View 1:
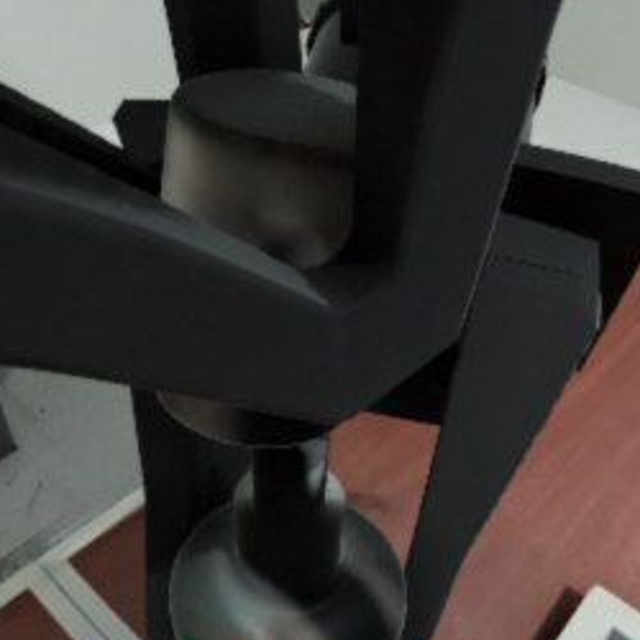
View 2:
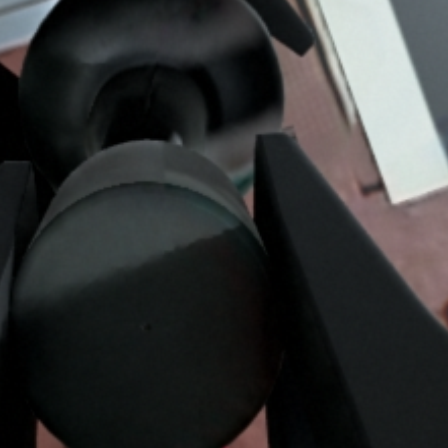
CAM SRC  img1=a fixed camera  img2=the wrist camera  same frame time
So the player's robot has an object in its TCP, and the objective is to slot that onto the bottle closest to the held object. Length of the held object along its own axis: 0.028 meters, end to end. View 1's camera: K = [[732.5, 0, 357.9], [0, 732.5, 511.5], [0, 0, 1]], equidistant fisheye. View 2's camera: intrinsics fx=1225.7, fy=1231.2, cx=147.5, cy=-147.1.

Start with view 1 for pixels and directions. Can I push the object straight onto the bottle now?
No. Tilt the object's rear end 8.6° left, pivoting on its leading end. Move the object 3.6 mm right and 3.2 mm away from the camera. Then slide it straight on.
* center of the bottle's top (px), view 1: (290, 430)
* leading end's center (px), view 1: (254, 377)
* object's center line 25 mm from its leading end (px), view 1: (296, 140)
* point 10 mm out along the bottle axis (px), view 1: (290, 361)
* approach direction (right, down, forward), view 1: [-0.07, 0.63, 0.77]
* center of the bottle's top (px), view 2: (140, 169)
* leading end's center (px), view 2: (148, 249)
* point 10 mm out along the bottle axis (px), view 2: (134, 199)
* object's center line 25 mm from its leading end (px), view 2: (146, 316)
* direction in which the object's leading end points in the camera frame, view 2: [0.01, 0.12, 0.99]
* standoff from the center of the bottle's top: 10.5 mm
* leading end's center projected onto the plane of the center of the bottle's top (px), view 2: (153, 213)
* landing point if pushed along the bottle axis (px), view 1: (257, 451)

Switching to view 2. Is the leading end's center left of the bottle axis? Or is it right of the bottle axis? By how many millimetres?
right, 2.1 mm
